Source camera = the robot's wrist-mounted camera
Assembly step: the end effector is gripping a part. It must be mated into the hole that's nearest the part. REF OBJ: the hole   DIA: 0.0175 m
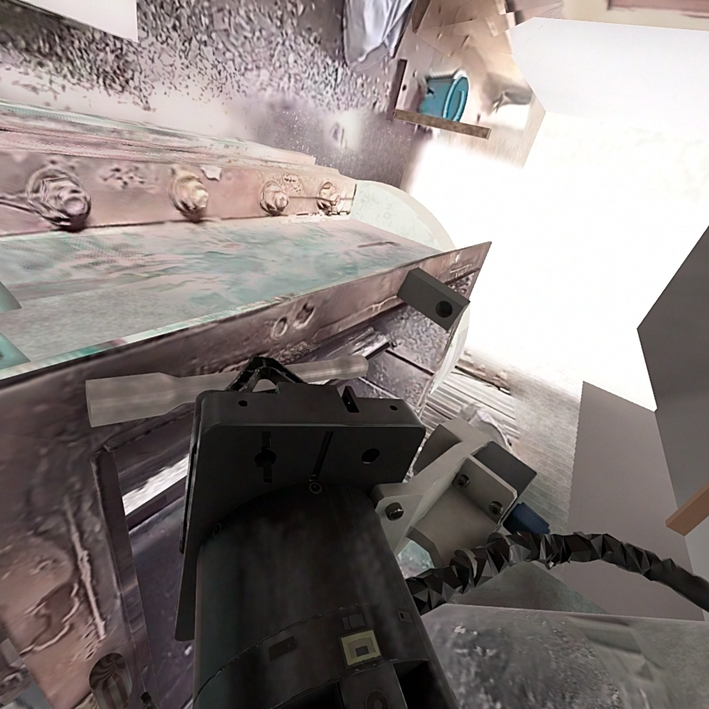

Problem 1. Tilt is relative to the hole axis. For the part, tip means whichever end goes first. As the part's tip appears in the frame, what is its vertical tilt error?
Tip tilted down
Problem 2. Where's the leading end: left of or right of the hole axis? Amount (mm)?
0 mm
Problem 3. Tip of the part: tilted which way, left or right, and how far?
18° to the right
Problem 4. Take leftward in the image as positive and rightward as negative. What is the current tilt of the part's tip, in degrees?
-18°
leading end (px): [363, 365]
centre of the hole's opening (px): [443, 309]
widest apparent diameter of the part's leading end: 19 px
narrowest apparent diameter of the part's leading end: 12 px
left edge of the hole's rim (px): [435, 307]
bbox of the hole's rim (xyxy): [435, 300, 452, 317]
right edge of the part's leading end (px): [369, 367]
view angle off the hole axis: 24°
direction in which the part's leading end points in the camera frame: [0.76, -0.08, 0.65]
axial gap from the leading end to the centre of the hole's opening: 156 mm
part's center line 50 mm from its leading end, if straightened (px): [317, 397]
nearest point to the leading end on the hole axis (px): [363, 365]
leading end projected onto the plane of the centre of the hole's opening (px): [443, 309]
